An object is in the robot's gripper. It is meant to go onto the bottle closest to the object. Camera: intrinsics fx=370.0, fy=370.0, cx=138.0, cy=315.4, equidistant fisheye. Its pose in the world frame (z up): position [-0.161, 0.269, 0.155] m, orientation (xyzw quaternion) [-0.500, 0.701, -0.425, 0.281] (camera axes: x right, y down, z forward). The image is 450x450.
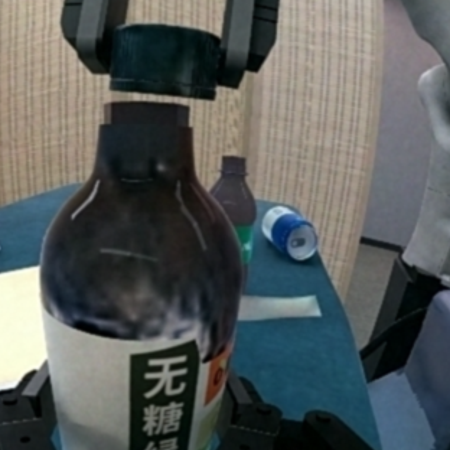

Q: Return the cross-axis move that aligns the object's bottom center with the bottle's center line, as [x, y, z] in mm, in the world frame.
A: [2.7, 3.4, 0.0]
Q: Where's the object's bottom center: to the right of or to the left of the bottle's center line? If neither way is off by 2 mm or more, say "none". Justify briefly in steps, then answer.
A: Bottom at (162, 94), bottle at (147, 104)
Gap along the axis ≈ 3.0 mm
Pushed straight on, it lands at (161, 104)
Its miss has a component of 14.7 px to the right
Scale that way ≈ 3.55 px/mm
Offset = 14.7 / 3.55 = 4.1 mm
Answer: right
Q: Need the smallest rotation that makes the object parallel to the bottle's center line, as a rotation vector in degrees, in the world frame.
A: [0, 7, 0]
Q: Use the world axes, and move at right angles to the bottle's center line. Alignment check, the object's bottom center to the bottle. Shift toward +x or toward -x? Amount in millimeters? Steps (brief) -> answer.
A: Move to the right ≈ -4.1 mm, along [-0.38, -0.93, 0.00]
Move away from the viewer ≈ 1.2 mm, along [0.93, -0.38, 0.00]
x: -4.1 × -0.38 + 1.2 × 0.93 = 2.7 mm
Answer: +x, 2.7 mm
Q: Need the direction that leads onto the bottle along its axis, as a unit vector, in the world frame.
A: [0.00, 0.00, -1.00]
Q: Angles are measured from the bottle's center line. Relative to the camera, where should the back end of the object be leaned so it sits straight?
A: Away from the camera
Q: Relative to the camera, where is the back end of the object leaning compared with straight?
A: Toward the camera
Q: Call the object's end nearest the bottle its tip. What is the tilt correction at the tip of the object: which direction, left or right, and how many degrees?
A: Right, 3°
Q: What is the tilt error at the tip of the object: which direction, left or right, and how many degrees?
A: Left, 3°
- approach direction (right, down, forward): [-0.03, 0.88, 0.48]
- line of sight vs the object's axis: 89°
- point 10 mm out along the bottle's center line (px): (148, 71)
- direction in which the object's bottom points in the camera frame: [-0.08, 0.81, 0.58]
